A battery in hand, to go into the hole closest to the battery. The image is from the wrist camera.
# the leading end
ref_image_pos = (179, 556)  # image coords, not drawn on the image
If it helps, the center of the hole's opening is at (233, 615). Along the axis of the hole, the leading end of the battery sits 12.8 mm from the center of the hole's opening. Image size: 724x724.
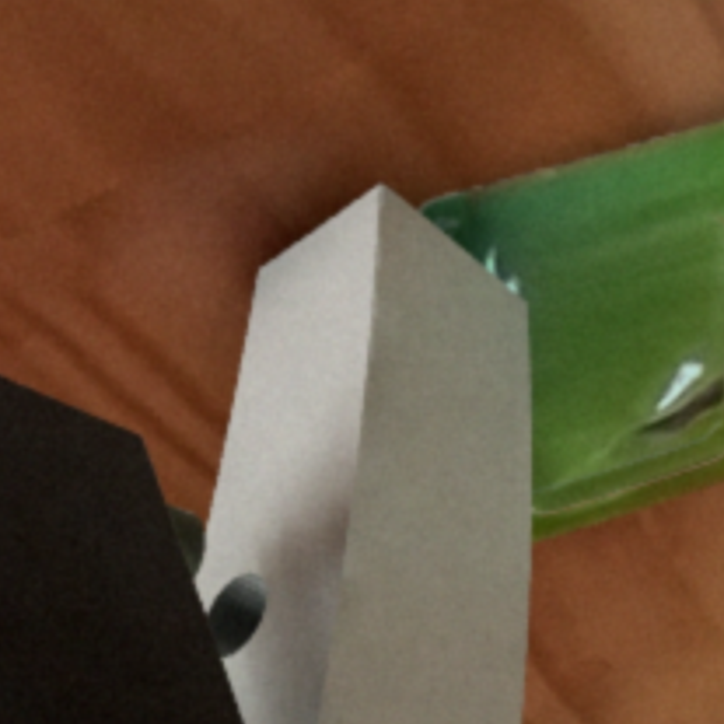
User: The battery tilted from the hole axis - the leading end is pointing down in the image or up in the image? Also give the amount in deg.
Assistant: 9 deg up
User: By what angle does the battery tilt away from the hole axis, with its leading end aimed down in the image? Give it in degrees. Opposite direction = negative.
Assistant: -9
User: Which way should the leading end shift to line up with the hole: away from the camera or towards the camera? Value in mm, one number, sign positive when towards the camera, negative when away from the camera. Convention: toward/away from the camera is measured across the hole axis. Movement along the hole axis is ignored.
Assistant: -3.3
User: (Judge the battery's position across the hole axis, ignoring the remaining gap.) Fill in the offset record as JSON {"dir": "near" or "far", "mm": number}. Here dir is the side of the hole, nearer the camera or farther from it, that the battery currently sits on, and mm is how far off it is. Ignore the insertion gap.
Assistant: {"dir": "near", "mm": 3.3}
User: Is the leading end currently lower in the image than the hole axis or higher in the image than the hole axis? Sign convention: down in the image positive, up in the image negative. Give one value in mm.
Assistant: -3.2
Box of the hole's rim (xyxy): [202, 573, 266, 659]
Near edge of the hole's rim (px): (257, 628)
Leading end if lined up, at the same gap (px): (153, 573)
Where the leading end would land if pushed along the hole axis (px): (260, 599)
